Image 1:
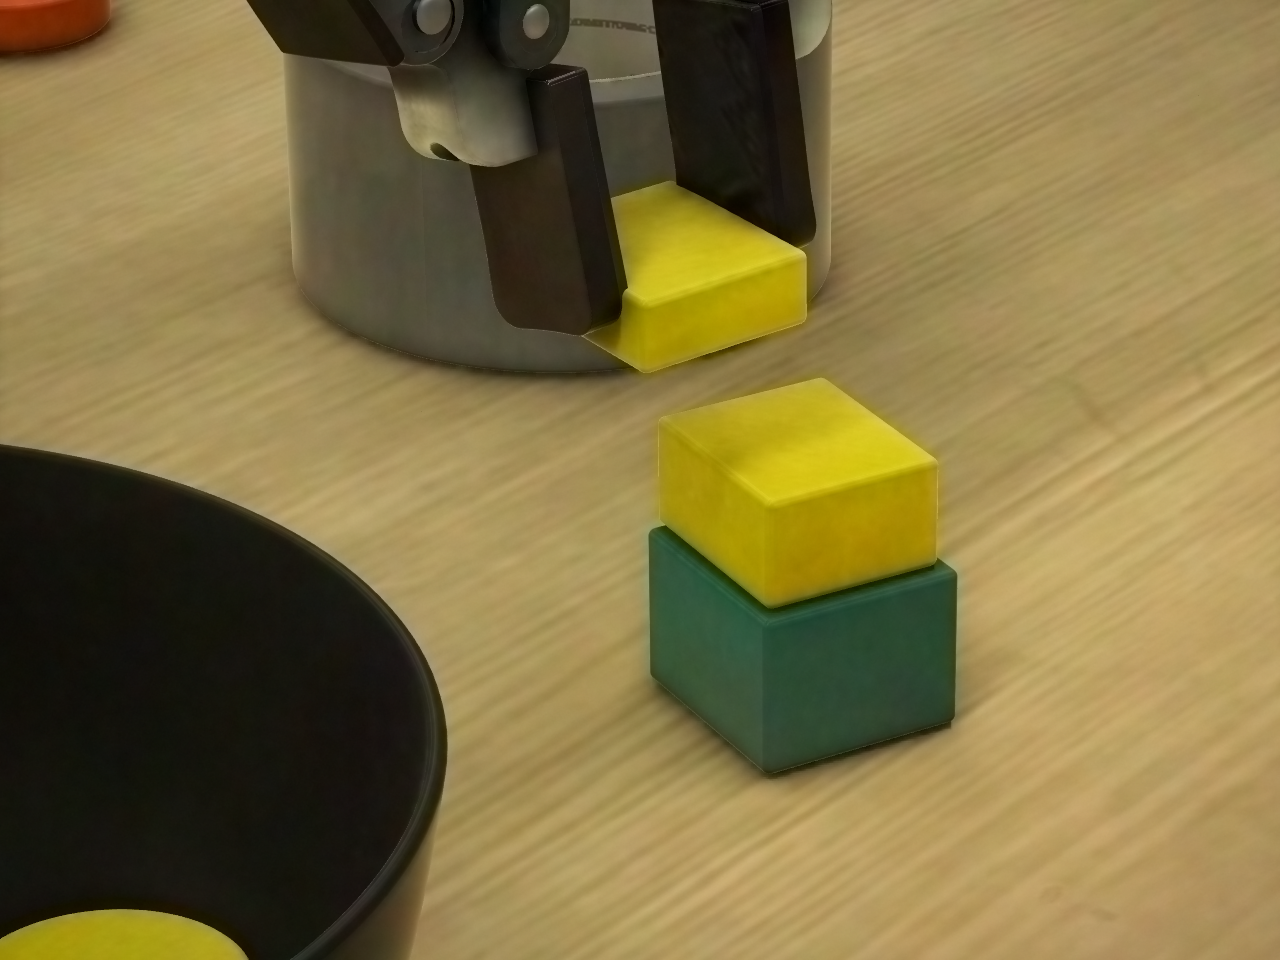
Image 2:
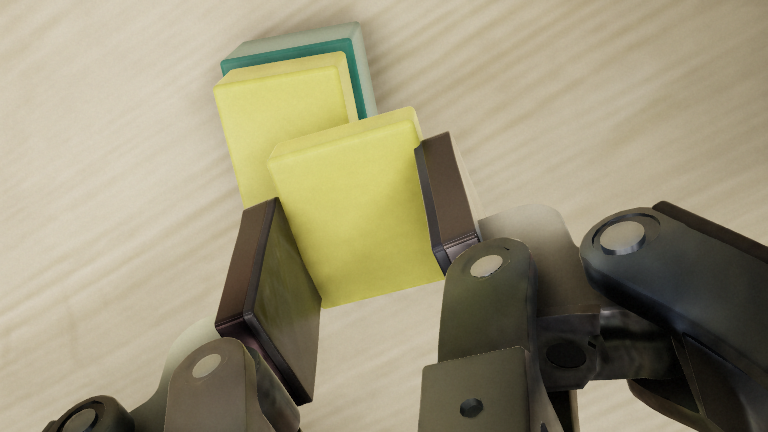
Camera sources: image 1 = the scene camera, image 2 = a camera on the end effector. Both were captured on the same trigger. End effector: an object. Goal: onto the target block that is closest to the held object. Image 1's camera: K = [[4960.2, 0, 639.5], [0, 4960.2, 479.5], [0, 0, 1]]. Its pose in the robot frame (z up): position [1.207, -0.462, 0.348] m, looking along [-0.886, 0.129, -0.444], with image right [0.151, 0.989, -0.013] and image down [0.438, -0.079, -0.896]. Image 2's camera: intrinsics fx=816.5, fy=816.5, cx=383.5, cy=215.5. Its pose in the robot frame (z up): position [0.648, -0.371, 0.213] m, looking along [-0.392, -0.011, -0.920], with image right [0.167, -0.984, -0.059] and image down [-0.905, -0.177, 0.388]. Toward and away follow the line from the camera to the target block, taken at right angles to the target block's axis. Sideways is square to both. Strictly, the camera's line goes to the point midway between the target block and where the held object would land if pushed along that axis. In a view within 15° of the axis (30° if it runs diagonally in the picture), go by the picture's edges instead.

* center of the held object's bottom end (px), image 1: (659, 310)
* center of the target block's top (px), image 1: (796, 437)
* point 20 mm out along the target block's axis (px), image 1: (796, 307)
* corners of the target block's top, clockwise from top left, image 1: (653, 415), (824, 373), (942, 458), (767, 504)
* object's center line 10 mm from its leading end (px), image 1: (658, 245)
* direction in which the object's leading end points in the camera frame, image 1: [0.02, 0.89, 0.45]
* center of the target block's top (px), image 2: (289, 147)
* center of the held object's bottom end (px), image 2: (368, 199)
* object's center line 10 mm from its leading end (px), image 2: (364, 218)
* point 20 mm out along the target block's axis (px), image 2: (273, 178)
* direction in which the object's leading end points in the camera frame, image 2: [0.05, -0.38, 0.92]
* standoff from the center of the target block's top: 21.0 mm
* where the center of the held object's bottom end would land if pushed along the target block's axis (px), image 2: (375, 164)
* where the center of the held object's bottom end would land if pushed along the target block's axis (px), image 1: (660, 446)
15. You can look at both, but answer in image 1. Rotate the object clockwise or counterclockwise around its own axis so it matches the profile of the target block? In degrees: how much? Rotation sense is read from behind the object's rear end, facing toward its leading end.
clockwise, 6.8 degrees
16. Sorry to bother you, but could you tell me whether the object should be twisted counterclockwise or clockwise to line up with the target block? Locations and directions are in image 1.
Clockwise
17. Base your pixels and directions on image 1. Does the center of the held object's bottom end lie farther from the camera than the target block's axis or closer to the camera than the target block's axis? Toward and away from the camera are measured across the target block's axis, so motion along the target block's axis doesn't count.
closer
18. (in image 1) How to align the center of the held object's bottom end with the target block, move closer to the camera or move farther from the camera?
farther
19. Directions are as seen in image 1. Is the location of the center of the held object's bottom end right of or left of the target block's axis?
left
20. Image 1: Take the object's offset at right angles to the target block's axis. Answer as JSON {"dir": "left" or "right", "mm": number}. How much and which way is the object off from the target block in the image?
{"dir": "left", "mm": 19.1}
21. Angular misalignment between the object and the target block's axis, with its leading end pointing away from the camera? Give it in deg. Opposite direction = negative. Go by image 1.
+0.5
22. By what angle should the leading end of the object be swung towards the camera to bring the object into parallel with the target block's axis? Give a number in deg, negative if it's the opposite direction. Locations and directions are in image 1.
+0.5
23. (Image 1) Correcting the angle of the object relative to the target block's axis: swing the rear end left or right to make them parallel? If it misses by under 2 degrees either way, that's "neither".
neither
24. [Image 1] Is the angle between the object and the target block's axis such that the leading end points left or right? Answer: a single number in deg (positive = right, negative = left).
+0.2
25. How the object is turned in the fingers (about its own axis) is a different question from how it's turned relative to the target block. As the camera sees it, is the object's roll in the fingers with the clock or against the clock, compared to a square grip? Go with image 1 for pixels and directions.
with the clock
